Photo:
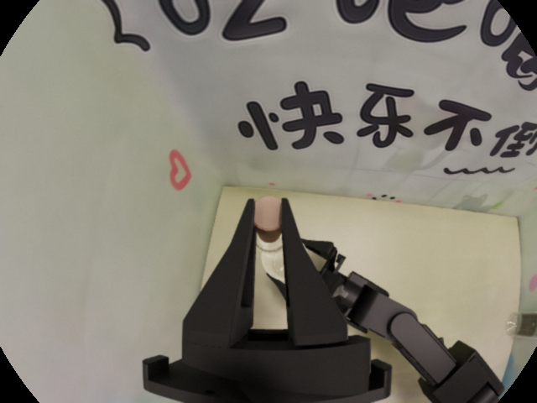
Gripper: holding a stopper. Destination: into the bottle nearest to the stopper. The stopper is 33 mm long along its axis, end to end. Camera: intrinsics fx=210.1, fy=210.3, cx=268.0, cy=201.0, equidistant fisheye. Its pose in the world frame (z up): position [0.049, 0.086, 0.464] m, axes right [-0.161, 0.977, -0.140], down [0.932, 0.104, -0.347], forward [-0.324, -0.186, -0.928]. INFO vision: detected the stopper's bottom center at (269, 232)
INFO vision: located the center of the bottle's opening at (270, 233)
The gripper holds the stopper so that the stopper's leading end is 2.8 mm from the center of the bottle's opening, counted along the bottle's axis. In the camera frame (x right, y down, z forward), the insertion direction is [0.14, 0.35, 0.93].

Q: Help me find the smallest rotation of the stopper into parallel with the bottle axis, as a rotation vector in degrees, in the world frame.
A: [6, 10, 0]
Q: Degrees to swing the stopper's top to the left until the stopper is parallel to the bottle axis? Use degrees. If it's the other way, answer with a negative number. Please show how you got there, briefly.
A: Bottom at (269, 232)
30 mm back along its center line: (269, 214)
If it were straight, that would be at (262, 221)
The difference has a component of 6.6 px to the right
At about 1.68 px/mm, that's 6.6 / 1.68 = 3.9 mm
Its top leans asin(3.9 / 30) = 7° that way, so its bottom points to the left
Final answer: 7
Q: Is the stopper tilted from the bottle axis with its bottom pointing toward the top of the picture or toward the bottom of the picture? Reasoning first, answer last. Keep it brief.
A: Bottom at (269, 232)
30 mm back along its center line: (269, 214)
If it were straight, that would be at (262, 221)
The difference has a component of 7.3 px toward the top of the picture
At about 1.63 px/mm, that's 7.3 / 1.63 = 4.5 mm
Its top leans asin(4.5 / 30) = 9° that way, so its bottom points toward the bottom of the picture
Final answer: Down
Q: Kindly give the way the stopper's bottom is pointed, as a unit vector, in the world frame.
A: [0.17, -0.11, -0.98]
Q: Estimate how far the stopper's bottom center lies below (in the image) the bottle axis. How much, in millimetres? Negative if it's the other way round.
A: -0.3
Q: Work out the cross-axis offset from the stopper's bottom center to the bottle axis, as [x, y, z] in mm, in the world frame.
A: [0.3, 0.2, 0.0]
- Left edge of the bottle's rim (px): (255, 233)
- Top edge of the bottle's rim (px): (270, 219)
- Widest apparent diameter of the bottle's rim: 30 px
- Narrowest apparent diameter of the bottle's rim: 28 px
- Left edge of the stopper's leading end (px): (257, 232)
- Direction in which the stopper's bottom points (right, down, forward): [0.01, 0.49, 0.87]
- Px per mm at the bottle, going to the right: 1.3
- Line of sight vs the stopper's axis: 21°
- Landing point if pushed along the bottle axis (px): (269, 233)
